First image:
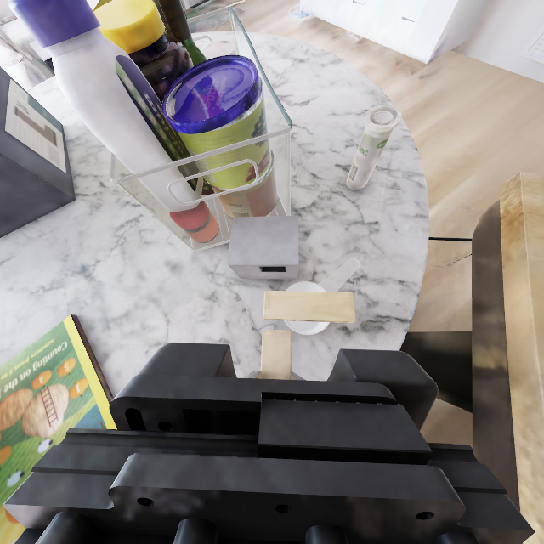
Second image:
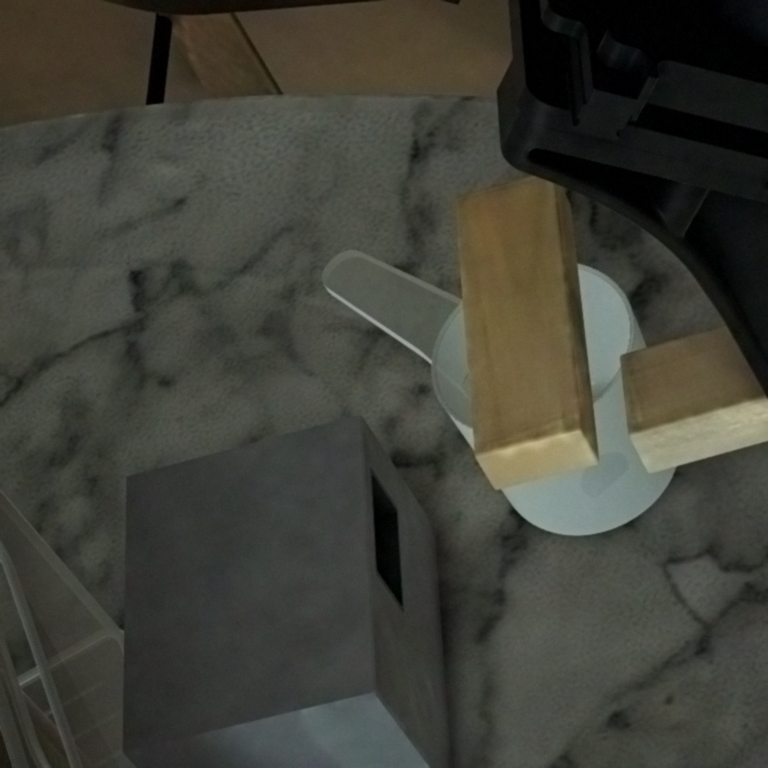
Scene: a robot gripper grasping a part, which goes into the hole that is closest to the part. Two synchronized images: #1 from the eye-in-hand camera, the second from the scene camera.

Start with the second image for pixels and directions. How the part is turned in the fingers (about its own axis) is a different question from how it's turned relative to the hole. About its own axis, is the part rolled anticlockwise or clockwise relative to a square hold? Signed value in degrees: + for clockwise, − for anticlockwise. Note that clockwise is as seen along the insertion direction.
-1

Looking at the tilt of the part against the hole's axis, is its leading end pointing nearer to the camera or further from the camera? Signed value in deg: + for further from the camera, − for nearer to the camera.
+1

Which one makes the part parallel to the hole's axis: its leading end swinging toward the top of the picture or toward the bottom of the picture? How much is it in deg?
Up, 1°

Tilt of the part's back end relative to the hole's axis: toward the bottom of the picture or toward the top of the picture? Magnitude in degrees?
Up, 1°

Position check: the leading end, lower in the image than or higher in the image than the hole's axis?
Higher

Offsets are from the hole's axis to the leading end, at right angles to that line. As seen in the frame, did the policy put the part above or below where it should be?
Above

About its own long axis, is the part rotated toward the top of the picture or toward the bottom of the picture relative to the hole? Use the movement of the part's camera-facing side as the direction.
Up

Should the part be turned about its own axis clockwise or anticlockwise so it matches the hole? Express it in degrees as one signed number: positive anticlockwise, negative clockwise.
+5

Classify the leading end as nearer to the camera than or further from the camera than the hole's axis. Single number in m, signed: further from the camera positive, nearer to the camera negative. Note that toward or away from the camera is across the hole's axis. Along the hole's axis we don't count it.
-0.0064

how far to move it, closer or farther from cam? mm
farther, 6.4 mm
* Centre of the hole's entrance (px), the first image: (273, 269)
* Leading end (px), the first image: (276, 330)
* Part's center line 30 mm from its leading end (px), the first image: (275, 368)
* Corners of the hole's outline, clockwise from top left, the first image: (259, 266), (285, 266), (285, 271), (262, 271)
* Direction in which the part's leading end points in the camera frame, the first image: [0.03, -0.93, 0.35]
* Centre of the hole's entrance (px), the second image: (387, 539)
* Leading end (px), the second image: (633, 414)
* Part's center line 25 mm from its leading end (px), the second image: (742, 383)
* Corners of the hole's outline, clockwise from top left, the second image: (371, 472), (396, 510), (402, 607), (376, 570)
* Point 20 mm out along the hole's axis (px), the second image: (469, 518)
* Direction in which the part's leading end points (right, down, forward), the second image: [-0.92, 0.27, 0.26]
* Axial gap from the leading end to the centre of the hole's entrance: 0.0632 m
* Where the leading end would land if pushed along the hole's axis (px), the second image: (365, 484)
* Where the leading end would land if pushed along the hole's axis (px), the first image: (278, 264)
